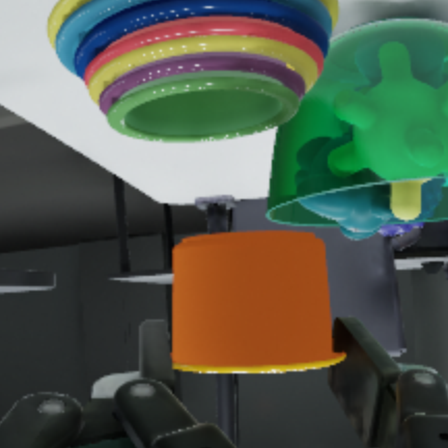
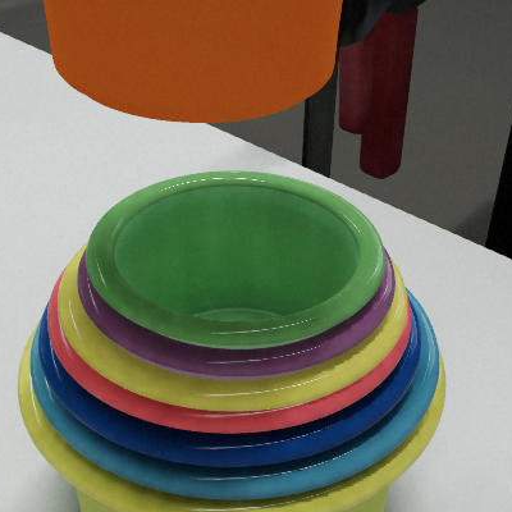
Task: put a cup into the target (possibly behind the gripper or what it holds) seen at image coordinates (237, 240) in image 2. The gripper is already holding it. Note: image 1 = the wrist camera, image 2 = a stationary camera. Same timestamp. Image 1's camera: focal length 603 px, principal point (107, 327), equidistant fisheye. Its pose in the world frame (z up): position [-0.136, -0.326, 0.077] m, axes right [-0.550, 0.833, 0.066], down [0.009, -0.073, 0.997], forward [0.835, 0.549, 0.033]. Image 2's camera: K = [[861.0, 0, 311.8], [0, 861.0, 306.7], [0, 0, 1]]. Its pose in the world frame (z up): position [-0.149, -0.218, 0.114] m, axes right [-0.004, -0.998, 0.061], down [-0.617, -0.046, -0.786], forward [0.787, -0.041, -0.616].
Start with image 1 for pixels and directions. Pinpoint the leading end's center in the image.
(248, 237)
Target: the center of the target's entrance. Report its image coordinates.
(204, 118)
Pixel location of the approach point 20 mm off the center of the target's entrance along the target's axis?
(210, 186)
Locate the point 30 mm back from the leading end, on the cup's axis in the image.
(252, 346)
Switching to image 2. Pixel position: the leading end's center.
(196, 73)
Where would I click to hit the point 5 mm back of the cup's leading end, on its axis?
(196, 40)
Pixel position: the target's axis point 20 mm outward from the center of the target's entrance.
(238, 142)
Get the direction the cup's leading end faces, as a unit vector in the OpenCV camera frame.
[-0.07, 0.81, 0.59]
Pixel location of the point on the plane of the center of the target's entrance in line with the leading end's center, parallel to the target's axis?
(200, 260)
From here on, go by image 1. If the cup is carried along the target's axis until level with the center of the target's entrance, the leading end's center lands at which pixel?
(236, 115)
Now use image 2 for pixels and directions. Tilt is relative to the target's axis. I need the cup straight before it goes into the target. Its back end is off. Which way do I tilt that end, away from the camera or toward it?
Toward the camera.
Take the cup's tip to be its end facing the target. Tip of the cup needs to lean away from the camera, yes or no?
Yes
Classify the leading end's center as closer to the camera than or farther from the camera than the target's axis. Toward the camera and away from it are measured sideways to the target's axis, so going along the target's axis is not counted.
Closer
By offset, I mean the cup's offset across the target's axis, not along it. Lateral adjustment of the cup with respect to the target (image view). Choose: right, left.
Right
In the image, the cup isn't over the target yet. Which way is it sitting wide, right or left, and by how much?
Left, 6.7 mm
